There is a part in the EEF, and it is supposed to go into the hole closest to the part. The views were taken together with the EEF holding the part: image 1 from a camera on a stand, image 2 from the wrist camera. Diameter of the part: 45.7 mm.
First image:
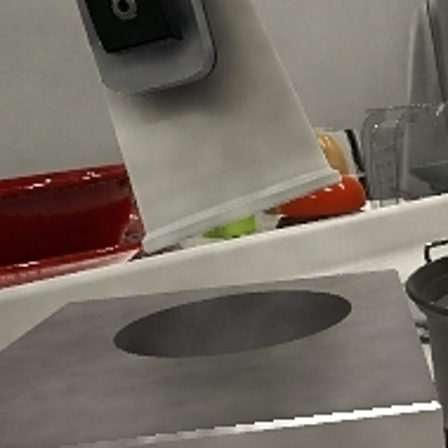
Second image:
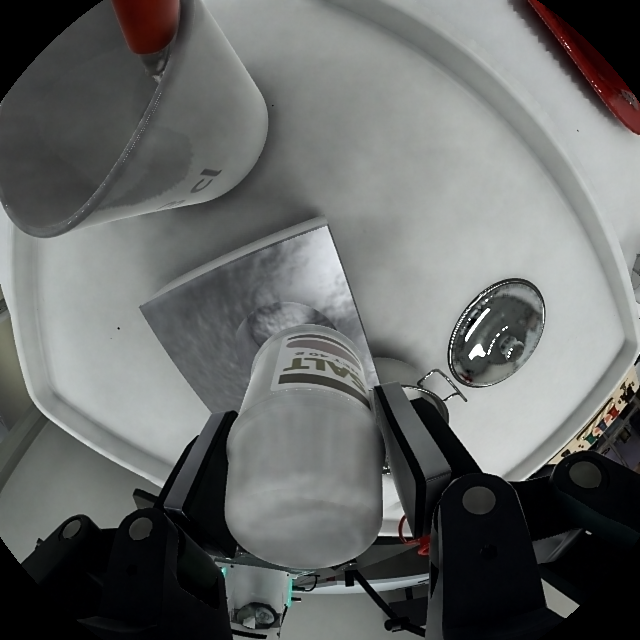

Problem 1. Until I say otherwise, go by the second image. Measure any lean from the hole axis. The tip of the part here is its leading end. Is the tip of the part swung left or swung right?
It's swung right.

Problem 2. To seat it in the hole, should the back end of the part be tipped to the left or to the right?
right

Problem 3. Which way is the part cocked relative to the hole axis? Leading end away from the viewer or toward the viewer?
away

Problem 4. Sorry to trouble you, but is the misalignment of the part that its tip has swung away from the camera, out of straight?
Yes

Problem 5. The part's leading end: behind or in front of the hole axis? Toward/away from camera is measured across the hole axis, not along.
in front

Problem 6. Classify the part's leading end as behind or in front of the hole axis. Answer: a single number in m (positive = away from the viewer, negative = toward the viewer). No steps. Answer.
-0.001

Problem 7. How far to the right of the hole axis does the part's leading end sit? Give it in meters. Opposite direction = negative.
+0.010

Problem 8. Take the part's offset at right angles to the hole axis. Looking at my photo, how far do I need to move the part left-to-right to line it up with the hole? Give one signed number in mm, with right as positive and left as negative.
-10 mm
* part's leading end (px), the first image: (247, 216)
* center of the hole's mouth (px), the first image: (236, 319)
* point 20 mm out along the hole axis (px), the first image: (226, 228)
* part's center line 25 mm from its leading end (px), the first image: (207, 112)
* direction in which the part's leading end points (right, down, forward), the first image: [0.35, 0.94, 0.05]
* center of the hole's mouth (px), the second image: (287, 351)
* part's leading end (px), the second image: (309, 380)
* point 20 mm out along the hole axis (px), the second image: (283, 379)
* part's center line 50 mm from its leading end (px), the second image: (303, 468)
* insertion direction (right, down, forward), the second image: [-0.02, -0.46, 0.89]
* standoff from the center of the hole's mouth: 0.021 m
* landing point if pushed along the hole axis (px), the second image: (309, 351)
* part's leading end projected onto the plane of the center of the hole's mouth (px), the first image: (256, 306)
